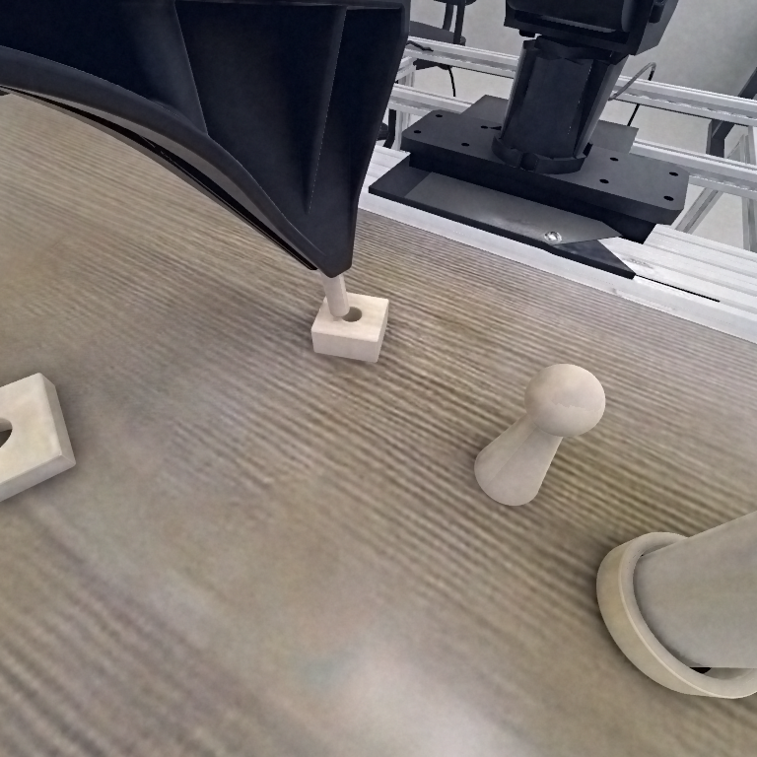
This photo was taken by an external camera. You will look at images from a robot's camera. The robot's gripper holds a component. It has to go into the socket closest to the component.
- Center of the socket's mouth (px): (351, 313)
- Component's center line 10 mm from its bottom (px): (335, 293)
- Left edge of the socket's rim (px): (340, 314)
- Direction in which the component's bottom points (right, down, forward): [0.09, 0.62, 0.78]
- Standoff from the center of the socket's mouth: 3.5 mm
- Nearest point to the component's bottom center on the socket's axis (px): (350, 308)
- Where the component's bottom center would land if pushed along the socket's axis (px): (340, 316)
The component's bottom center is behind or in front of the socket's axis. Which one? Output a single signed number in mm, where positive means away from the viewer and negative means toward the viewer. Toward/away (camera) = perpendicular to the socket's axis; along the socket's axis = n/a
-1.8
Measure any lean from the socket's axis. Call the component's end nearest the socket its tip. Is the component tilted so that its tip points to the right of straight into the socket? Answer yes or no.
yes
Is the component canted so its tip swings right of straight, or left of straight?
Right
